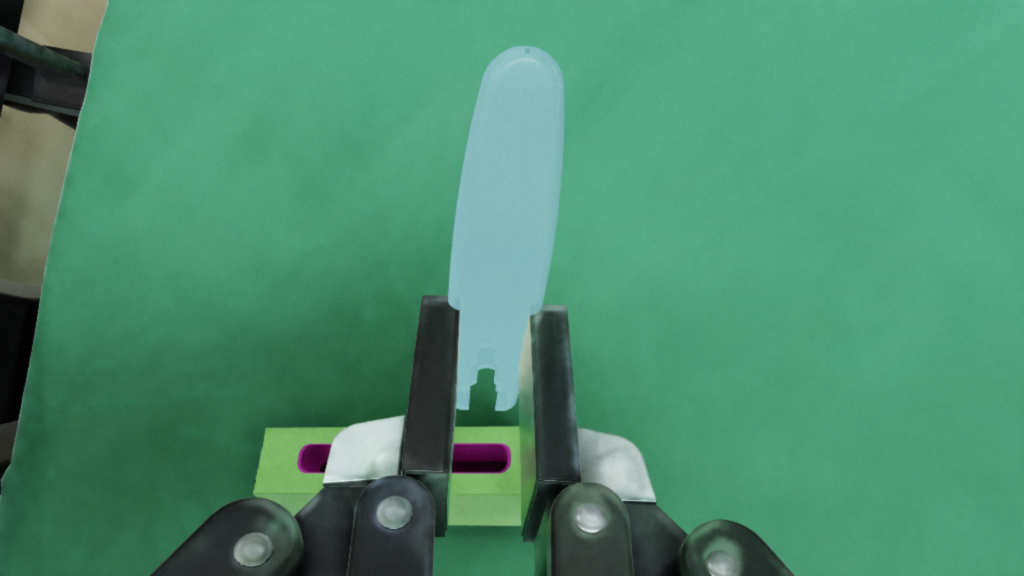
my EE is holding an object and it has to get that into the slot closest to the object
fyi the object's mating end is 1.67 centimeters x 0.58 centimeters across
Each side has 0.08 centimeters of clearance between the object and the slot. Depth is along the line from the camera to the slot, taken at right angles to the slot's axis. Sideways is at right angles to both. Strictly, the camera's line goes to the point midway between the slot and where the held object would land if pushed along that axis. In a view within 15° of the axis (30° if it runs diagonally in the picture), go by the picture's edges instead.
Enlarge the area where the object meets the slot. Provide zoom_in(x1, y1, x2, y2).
zoom_in(330, 250, 600, 520)
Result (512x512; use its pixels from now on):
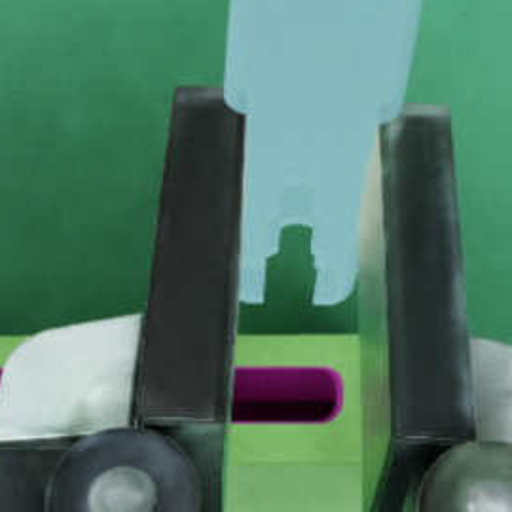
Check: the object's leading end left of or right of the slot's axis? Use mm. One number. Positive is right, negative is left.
8.1
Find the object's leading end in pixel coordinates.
(288, 282)
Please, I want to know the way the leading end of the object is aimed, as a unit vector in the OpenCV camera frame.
[-0.08, 0.47, 0.88]
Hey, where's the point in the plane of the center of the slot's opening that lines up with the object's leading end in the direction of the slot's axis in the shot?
(308, 333)
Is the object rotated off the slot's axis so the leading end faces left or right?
Left
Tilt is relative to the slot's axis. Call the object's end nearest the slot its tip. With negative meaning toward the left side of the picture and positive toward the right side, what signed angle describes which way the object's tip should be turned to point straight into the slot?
+9°
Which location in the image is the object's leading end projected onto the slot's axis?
(247, 348)
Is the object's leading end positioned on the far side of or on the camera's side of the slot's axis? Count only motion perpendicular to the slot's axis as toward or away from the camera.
Far side
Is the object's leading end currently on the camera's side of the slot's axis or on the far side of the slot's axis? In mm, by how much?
Far side, 5.8 mm
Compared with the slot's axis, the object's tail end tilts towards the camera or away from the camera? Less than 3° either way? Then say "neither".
Towards
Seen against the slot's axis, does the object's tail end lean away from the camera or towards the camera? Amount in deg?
Towards, 6°
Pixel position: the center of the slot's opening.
(270, 394)
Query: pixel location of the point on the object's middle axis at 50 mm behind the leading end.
(311, 108)
